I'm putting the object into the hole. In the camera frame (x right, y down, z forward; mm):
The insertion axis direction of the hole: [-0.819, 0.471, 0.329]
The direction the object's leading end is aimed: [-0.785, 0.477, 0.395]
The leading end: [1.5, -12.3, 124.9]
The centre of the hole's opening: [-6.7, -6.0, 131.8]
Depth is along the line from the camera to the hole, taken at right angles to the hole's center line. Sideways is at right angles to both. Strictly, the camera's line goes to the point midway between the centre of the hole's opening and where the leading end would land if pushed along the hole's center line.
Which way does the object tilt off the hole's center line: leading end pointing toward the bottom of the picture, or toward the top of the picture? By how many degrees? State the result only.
2° down
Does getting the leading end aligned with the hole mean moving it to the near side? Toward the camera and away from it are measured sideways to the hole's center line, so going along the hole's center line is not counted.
No
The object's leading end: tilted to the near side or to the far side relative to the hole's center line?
Far side
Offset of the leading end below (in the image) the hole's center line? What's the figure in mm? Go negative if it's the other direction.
-2
